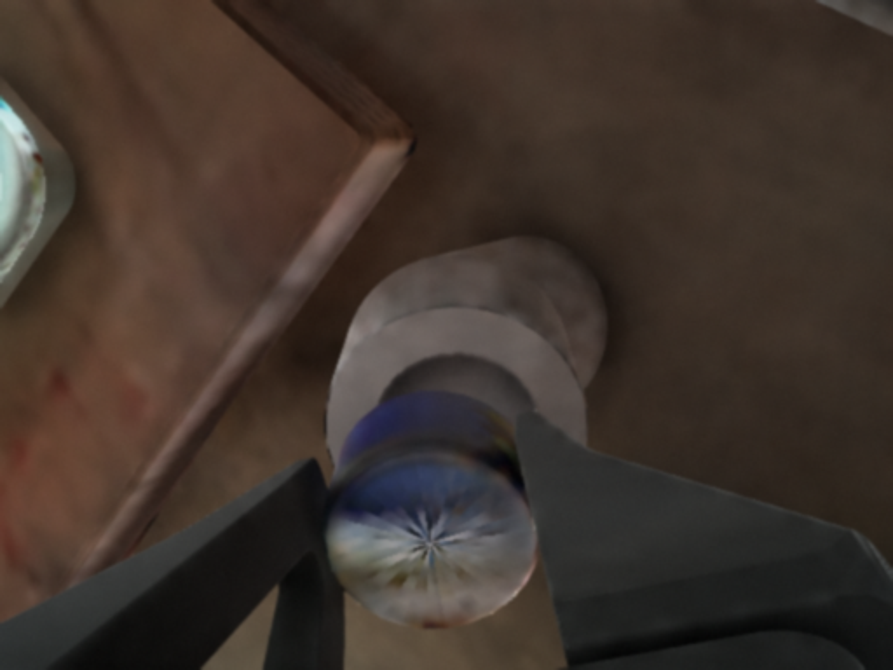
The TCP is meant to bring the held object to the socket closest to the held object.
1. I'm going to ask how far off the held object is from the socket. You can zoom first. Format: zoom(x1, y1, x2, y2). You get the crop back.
zoom(220, 190, 700, 670)
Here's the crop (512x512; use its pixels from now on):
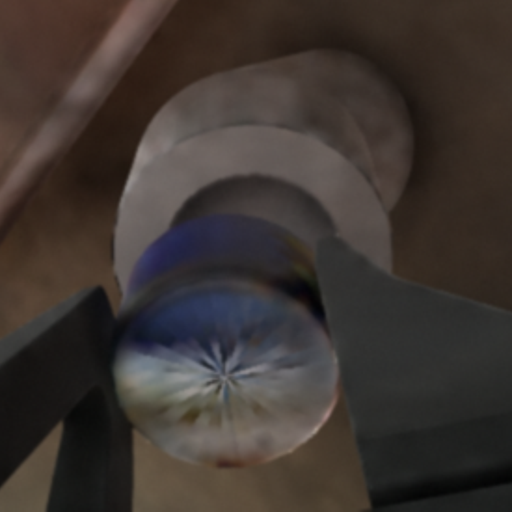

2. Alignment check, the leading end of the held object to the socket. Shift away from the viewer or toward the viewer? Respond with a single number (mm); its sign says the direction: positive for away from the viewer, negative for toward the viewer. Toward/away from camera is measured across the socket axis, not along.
7.9

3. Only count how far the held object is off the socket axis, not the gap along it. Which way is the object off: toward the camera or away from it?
Toward the camera, 7.9 mm.
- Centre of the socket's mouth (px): [252, 256]
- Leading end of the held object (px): [229, 311]
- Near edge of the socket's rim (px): [255, 173]
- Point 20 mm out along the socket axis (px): [251, 314]
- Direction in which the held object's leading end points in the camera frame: [0.02, -0.35, 0.94]
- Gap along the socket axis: 33.3 mm
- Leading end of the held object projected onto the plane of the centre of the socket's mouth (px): [235, 214]
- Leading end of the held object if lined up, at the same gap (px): [250, 360]
